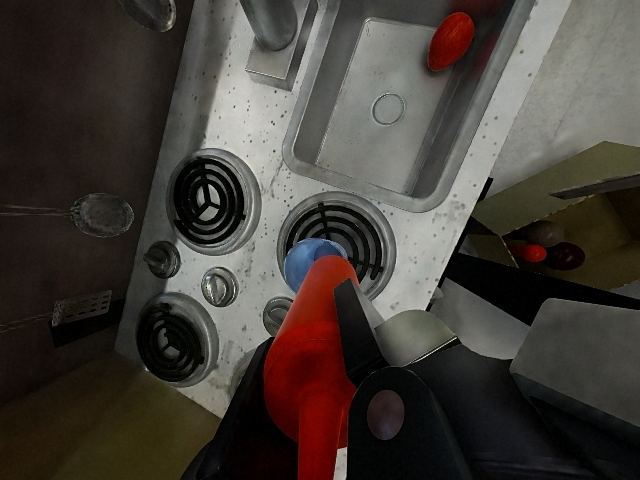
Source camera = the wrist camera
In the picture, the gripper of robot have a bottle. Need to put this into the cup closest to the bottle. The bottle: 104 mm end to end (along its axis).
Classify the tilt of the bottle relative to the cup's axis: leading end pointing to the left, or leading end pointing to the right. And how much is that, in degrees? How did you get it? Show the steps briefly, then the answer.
Leading end at [331, 278]
50 mm back along its center line: [328, 317]
If it were straight, that would be at [313, 307]
The difference has a component of 14.4 px to the right
At about 2.26 px/mm, that's 14.4 / 2.26 = 6.4 mm
Its tail end leans asin(6.4 / 50) = 7° that way, so its leading end points to the left
Answer: left, 7°

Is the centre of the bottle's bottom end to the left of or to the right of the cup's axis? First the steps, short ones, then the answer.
Leading end at [331, 278], cup at [314, 270]
Gap along the axis ≈ 5.5 mm
Pushed straight in, it lands at [332, 276]
Its miss has a component of 18.5 px to the right
Scale that way ≈ 1.36 px/mm
Offset = 18.5 / 1.36 = 13.6 mm
Answer: right

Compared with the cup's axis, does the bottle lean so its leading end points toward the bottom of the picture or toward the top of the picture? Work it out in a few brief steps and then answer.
Leading end at [331, 278]
50 mm back along its center line: [328, 317]
If it were straight, that would be at [313, 307]
The difference has a component of 9.3 px toward the bottom of the picture
At about 2.24 px/mm, that's 9.3 / 2.24 = 4.2 mm
Its tail end leans asin(4.2 / 50) = 5° that way, so its leading end points toward the top of the picture
Answer: up

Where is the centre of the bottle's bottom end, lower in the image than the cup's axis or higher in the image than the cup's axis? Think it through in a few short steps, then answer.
Leading end at [331, 278], cup at [314, 270]
Gap along the axis ≈ 5.5 mm
Pushed straight in, it lands at [332, 276]
Its miss has a component of 4.6 px toward the bottom of the picture
Scale that way ≈ 1.37 px/mm
Offset = 4.6 / 1.37 = 3.4 mm
Answer: lower

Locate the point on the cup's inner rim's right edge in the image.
[346, 272]

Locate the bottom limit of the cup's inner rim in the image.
[314, 301]

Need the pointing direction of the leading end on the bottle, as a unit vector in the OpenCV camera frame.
[0.09, -0.15, 0.98]
